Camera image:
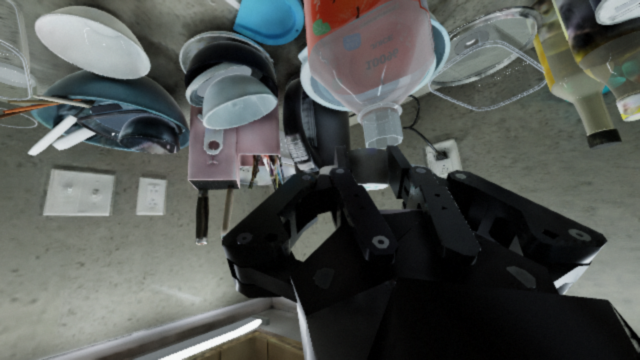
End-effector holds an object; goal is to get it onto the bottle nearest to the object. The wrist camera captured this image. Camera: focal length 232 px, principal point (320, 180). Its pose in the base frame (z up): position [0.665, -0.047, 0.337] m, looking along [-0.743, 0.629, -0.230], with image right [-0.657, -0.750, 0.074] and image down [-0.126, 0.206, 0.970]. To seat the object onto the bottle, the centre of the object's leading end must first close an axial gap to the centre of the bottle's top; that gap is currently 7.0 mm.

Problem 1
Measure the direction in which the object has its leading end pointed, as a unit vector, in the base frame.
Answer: [-0.02, -0.08, -1.00]

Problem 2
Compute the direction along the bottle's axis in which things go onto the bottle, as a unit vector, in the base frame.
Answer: [0.00, 0.00, -1.00]

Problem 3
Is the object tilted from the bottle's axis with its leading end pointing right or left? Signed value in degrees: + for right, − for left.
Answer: 4

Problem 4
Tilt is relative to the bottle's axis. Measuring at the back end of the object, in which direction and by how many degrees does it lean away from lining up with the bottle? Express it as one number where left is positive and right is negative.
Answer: +4°

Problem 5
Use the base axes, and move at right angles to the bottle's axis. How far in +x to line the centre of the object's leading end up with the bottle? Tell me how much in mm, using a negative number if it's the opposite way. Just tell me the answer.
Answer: -7

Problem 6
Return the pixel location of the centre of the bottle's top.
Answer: (383, 143)

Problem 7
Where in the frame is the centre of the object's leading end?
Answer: (364, 154)

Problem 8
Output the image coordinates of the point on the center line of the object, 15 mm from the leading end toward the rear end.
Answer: (365, 175)

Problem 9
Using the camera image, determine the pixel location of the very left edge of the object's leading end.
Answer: (342, 156)

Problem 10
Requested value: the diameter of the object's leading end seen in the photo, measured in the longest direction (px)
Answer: 46

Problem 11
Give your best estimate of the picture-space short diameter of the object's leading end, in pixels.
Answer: 13

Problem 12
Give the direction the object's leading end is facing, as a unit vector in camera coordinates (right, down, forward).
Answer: [0.00, -0.98, 0.20]

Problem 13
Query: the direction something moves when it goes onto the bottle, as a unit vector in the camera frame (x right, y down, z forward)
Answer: [-0.07, -0.97, 0.23]

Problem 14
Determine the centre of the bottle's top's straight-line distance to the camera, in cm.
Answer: 17.5 cm

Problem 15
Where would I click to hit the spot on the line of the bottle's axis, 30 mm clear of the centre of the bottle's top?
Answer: (389, 183)

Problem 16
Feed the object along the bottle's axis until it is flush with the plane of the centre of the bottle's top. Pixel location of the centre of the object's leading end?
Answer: (363, 145)
